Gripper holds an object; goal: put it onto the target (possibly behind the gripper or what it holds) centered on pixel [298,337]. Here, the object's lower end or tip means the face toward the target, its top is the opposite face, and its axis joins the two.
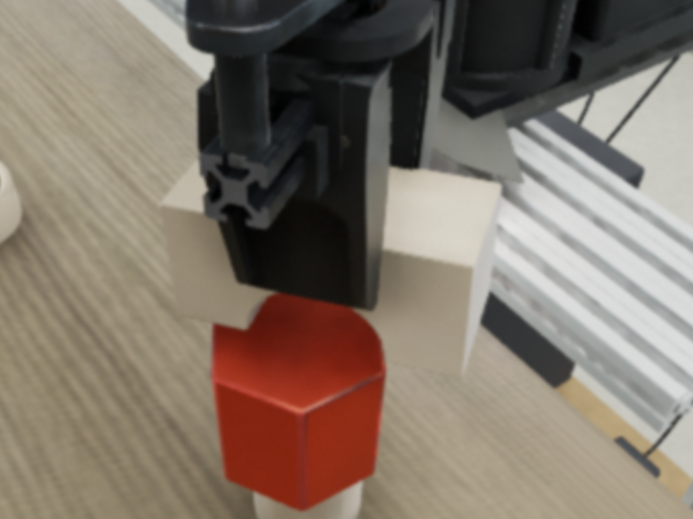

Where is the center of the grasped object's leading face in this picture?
(336, 304)
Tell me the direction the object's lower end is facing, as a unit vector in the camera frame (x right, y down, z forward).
[-0.04, 0.70, 0.71]
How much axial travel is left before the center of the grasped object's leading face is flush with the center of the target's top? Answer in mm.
10.2 mm
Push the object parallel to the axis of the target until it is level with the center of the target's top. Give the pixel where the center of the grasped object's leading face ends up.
(335, 336)
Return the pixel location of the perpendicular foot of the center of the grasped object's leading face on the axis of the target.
(298, 306)
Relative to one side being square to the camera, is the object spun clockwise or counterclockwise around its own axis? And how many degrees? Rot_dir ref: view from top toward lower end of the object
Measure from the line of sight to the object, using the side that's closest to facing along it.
Clockwise, 18 degrees
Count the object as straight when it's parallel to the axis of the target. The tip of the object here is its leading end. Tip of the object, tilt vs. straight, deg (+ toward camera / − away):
5°
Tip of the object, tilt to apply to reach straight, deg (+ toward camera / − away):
-5°
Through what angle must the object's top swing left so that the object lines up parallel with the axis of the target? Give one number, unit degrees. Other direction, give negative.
-1
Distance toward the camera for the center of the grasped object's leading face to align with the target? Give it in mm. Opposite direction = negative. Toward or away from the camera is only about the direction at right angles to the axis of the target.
0.7
